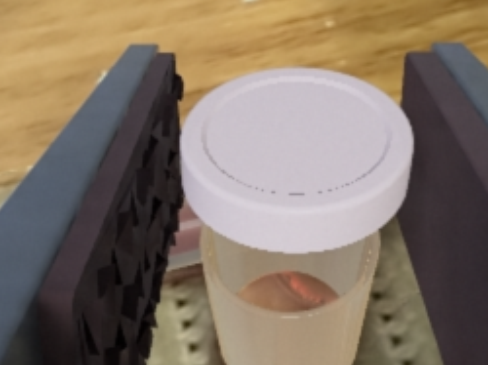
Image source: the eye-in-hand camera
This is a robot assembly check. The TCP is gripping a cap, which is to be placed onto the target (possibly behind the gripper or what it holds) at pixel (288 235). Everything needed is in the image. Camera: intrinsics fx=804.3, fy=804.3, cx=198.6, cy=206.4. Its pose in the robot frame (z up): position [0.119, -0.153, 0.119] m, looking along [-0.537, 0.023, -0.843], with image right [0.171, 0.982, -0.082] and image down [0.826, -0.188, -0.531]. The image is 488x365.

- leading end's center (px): (293, 172)
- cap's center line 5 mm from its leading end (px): (294, 135)
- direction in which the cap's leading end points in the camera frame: [0.06, 0.72, 0.69]
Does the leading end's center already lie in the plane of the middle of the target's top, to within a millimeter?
no
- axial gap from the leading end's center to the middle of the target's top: 13.0 mm
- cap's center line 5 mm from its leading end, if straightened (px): (294, 144)
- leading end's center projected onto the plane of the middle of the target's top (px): (291, 234)
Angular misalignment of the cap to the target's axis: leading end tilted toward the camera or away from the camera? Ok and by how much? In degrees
14.0 degrees toward
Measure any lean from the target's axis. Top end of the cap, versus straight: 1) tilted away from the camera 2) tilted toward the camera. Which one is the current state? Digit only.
1
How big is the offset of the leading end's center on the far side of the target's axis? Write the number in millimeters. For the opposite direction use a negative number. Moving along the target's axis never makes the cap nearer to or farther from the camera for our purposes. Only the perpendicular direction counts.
0.2
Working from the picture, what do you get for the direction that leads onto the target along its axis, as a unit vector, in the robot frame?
[0.00, 0.00, -1.00]
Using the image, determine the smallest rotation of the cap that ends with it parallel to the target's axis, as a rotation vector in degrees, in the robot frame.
[4, 14, 0]
